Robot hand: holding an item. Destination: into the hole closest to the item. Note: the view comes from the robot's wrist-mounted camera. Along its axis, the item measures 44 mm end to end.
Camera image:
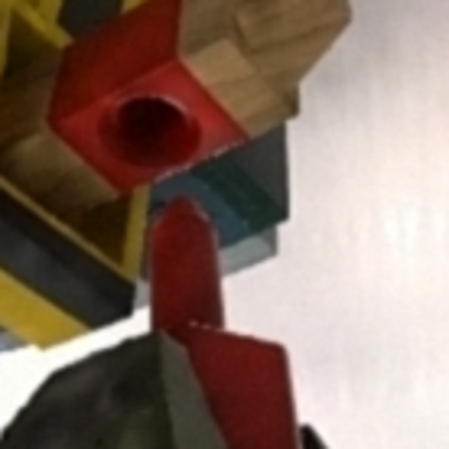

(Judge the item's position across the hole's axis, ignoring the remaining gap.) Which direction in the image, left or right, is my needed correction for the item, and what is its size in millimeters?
Left, 4.5 mm
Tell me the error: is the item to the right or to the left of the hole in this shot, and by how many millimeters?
To the right, 4.5 millimeters
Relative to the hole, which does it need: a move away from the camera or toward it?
away
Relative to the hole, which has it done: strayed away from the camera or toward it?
toward
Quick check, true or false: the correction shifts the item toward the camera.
False
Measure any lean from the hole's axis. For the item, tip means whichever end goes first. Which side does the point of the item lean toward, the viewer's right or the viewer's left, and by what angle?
The viewer's left, 6°
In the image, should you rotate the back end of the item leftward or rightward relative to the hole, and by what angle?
Leftward, 6°
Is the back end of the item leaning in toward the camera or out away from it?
toward
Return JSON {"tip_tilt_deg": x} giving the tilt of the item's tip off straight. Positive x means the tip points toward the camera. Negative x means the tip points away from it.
{"tip_tilt_deg": -5}
